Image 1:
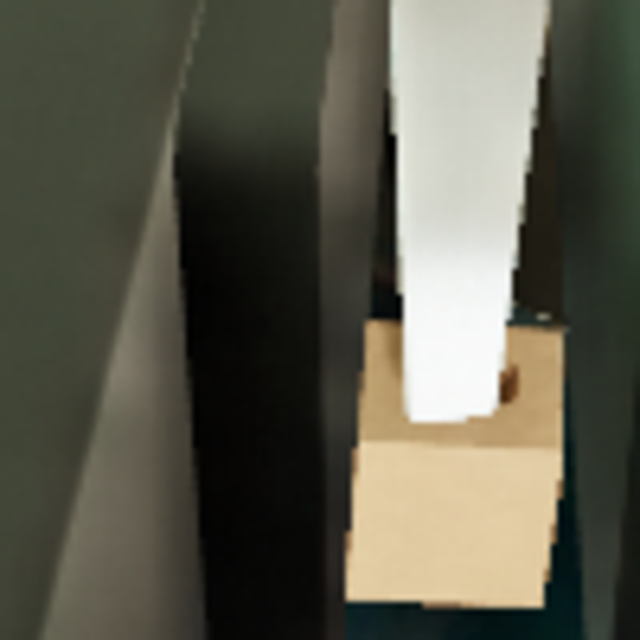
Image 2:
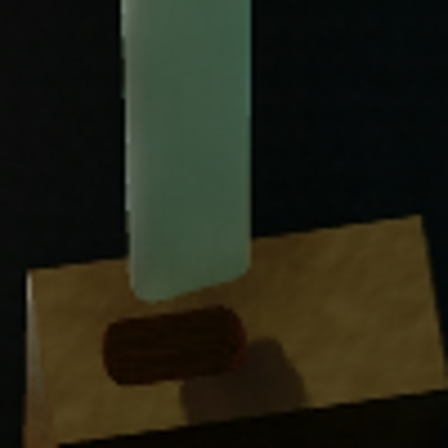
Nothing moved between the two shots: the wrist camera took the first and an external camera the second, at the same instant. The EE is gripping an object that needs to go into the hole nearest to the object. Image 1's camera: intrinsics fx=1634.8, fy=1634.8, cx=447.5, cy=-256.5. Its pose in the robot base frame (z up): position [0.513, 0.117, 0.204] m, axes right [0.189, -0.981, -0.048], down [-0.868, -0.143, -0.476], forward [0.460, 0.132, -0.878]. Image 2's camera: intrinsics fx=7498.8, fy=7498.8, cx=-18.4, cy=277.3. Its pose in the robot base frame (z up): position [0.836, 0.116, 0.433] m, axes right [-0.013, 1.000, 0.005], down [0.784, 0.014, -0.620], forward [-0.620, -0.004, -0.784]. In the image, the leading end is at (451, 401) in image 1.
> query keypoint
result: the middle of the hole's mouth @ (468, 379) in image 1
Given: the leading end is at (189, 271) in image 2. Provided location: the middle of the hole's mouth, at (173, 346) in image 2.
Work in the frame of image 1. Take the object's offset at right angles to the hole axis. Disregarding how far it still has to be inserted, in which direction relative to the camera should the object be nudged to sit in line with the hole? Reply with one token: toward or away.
away
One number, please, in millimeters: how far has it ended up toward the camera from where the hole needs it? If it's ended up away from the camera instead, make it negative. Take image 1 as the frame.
+4 mm
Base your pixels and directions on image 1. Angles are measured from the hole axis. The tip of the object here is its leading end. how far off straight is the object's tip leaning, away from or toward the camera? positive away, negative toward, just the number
+15°
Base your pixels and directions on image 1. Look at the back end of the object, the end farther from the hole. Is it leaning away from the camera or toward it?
Toward it
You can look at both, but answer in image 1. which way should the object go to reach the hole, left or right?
right
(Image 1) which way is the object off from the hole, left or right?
left
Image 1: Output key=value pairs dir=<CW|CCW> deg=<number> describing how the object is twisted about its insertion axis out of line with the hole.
dir=CCW deg=9
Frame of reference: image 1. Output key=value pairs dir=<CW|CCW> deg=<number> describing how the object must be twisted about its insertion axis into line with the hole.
dir=CW deg=9
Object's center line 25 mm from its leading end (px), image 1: (455, 318)
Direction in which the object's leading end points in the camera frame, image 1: [-0.01, 0.58, 0.81]
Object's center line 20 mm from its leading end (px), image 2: (187, 110)
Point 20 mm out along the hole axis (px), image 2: (181, 265)
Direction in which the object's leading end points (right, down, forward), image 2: [0.03, 0.51, 0.86]
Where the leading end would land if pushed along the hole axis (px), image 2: (187, 284)
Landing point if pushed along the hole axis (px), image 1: (450, 420)
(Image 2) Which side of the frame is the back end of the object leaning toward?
Left
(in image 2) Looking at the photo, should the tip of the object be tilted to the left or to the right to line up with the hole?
To the left.
